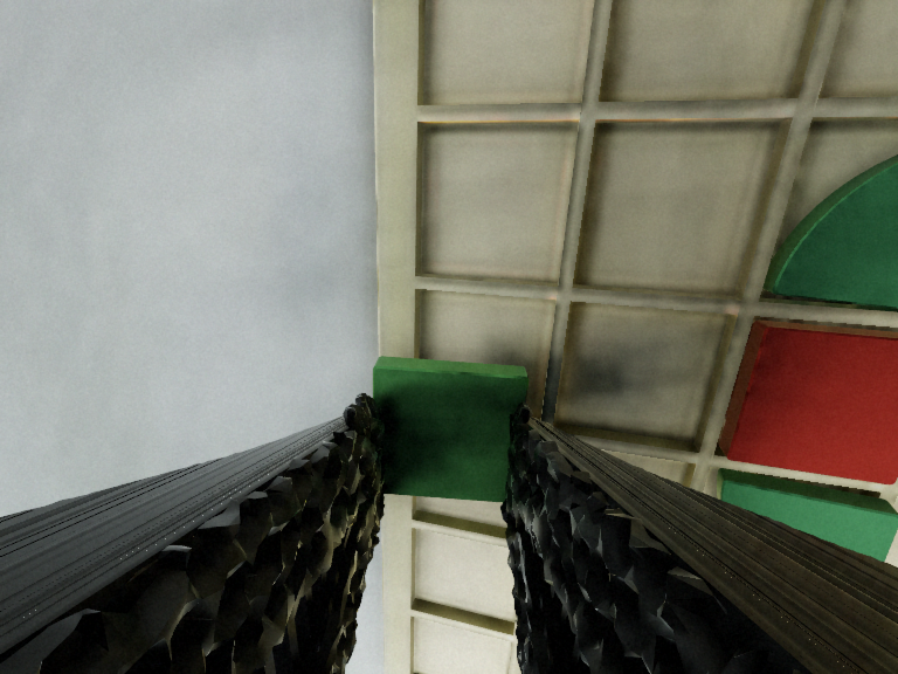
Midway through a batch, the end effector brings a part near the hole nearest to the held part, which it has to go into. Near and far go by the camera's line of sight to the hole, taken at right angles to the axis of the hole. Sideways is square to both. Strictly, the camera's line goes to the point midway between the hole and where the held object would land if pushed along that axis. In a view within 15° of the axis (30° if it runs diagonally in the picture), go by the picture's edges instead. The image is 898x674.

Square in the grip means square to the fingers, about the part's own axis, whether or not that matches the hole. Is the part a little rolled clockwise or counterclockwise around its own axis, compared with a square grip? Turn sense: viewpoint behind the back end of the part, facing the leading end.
clockwise

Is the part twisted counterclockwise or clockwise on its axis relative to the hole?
clockwise

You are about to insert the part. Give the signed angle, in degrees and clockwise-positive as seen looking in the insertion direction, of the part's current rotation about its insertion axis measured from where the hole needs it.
+2°

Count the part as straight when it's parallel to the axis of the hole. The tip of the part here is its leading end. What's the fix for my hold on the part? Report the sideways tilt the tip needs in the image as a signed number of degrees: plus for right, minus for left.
11°

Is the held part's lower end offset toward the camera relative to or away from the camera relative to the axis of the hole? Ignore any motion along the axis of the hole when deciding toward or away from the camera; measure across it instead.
away

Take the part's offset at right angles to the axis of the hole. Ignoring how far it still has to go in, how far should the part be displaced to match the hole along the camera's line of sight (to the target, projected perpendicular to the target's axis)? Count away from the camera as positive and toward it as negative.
-9.5 mm
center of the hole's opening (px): (478, 360)
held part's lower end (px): (447, 424)
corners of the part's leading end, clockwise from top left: (377, 355), (525, 365), (509, 487), (377, 477)
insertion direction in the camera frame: [0.24, -0.31, 0.92]
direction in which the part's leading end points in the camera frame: [0.03, -0.34, 0.94]
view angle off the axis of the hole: 24°
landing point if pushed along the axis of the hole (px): (460, 397)
